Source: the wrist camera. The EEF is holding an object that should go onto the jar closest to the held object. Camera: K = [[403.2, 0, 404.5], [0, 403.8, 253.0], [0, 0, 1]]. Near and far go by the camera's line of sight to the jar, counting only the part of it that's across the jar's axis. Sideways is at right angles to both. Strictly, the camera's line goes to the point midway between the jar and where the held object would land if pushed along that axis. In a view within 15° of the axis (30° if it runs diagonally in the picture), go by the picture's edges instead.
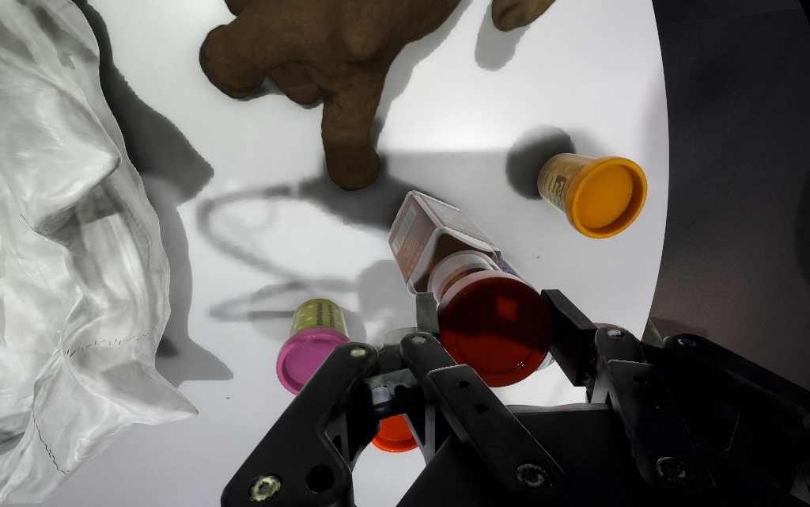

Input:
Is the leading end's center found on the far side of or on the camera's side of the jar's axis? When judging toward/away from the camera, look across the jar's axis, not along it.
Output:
camera's side

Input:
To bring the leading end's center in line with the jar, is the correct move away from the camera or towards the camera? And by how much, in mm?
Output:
6.7 mm away

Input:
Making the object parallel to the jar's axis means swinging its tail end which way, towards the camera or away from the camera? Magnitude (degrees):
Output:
19° away

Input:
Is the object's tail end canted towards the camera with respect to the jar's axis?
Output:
yes

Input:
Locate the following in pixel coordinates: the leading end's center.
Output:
[488, 322]

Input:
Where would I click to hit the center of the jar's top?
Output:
[473, 298]

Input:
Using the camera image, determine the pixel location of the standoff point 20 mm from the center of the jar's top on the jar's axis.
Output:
[488, 321]

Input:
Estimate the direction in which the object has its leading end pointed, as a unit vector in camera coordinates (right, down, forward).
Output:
[-0.01, -0.14, 0.99]

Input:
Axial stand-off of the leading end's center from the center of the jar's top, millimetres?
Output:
28.4 mm

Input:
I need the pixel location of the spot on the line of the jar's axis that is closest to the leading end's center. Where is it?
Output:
[496, 332]

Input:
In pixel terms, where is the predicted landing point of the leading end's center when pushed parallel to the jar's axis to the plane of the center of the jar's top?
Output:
[466, 289]

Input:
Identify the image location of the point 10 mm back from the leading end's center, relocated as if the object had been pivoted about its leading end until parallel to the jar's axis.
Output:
[498, 337]
